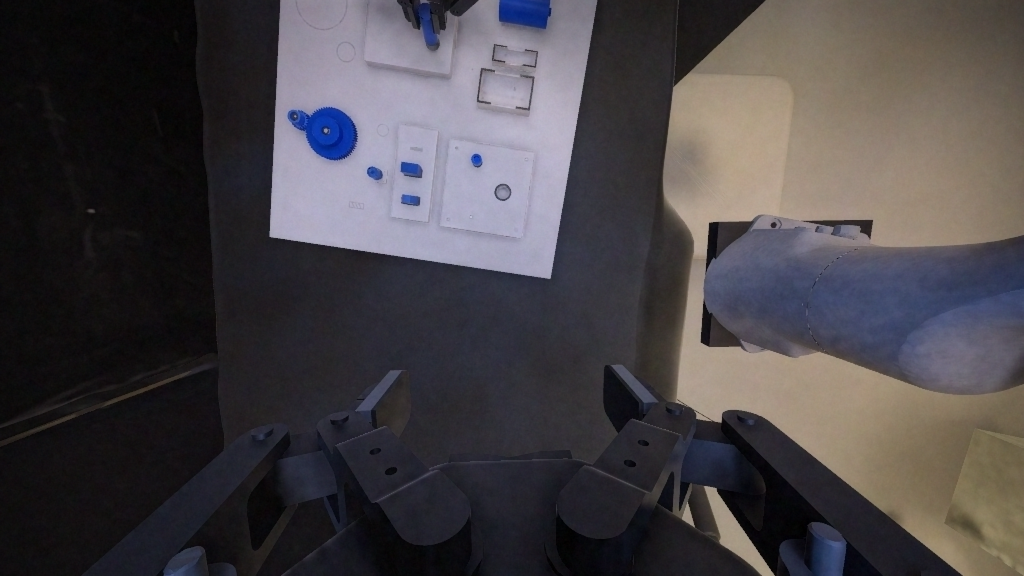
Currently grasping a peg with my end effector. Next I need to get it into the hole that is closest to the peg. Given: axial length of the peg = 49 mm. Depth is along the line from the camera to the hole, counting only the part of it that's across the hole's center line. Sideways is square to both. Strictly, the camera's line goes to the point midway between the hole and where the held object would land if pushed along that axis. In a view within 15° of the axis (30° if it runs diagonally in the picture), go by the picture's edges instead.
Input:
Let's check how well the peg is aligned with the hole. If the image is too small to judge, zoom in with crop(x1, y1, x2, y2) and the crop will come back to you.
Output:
crop(380, 0, 480, 100)
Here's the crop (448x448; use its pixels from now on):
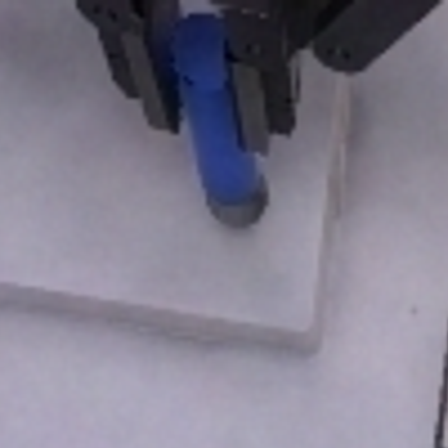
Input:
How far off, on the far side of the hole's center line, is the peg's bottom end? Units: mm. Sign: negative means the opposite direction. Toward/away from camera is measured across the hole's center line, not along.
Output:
0.0
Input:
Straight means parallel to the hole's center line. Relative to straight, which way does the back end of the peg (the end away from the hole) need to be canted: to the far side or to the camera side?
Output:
Far side
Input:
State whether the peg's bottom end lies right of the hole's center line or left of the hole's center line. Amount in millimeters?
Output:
right, 0.2 mm
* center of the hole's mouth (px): [236, 193]
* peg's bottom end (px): [229, 172]
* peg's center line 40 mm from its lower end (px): [209, 76]
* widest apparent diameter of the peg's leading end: 70 px
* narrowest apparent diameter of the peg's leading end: 60 px
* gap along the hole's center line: 9.3 mm
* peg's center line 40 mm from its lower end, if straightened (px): [188, 68]
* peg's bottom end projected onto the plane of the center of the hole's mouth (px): [237, 193]
